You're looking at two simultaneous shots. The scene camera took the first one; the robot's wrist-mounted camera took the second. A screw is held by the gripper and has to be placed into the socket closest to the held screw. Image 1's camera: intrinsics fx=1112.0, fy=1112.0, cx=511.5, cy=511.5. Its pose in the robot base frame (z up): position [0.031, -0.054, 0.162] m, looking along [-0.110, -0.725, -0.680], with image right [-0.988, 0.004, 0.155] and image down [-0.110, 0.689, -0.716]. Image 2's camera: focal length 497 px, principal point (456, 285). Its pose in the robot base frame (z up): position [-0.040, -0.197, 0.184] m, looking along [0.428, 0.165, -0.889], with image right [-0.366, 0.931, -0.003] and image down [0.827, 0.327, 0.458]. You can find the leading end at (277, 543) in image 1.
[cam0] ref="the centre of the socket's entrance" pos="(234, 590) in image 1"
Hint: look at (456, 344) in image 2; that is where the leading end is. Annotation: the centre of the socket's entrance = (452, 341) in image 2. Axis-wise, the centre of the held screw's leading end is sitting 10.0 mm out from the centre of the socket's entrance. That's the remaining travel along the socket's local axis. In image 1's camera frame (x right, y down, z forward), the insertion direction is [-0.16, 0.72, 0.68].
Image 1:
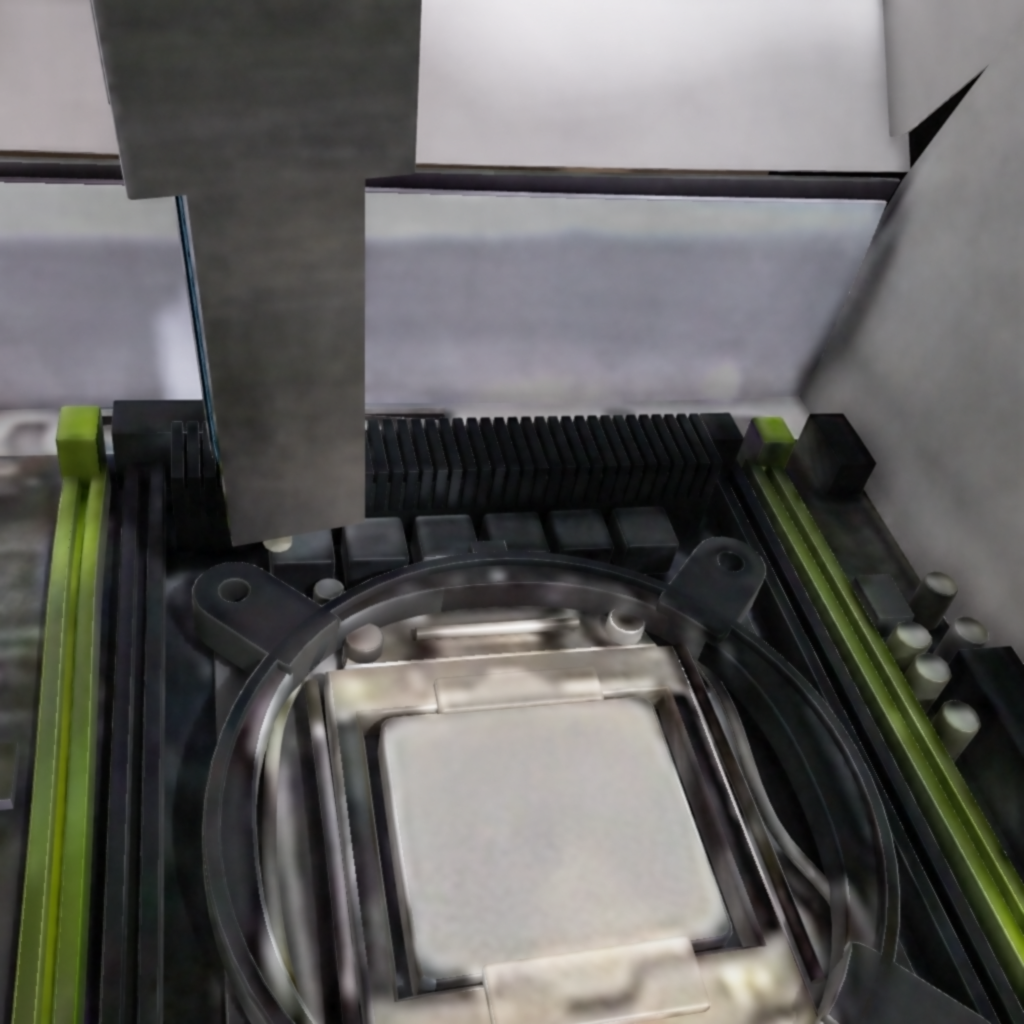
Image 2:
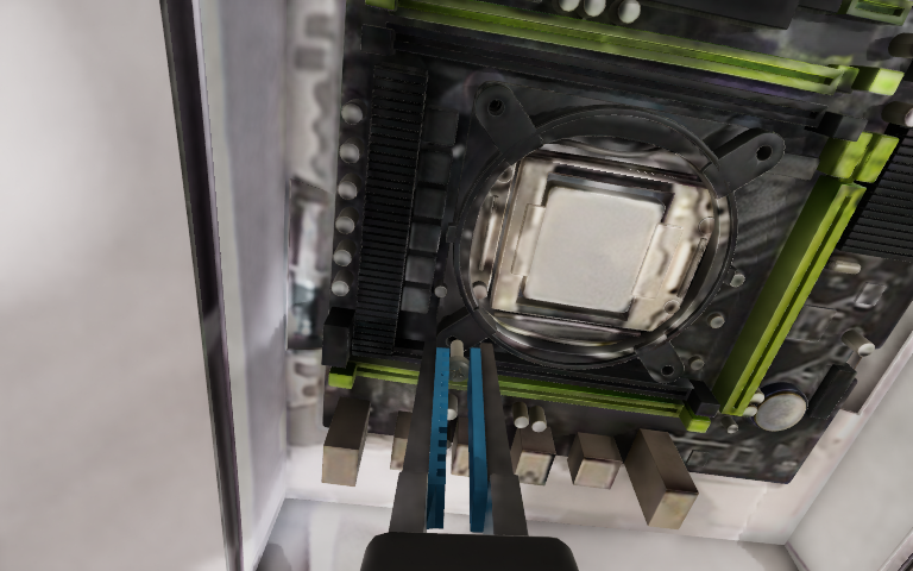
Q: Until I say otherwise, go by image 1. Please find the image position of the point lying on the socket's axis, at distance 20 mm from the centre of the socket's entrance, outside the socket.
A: (232, 489)
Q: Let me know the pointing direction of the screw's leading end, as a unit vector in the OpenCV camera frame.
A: [-0.16, 0.71, 0.69]
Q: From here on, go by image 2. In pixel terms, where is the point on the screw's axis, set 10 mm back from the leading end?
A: (457, 362)
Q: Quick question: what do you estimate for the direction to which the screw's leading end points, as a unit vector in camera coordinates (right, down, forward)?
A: [-0.01, -0.46, 0.89]
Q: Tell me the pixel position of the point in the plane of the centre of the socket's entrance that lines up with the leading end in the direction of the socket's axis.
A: (457, 327)
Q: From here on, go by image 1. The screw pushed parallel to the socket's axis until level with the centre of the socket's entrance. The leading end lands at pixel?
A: (276, 591)
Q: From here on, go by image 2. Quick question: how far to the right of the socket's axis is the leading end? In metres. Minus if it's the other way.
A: 0.002
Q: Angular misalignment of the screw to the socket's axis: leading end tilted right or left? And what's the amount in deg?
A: 1° left
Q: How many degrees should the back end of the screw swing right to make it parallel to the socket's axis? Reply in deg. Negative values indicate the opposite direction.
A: -1
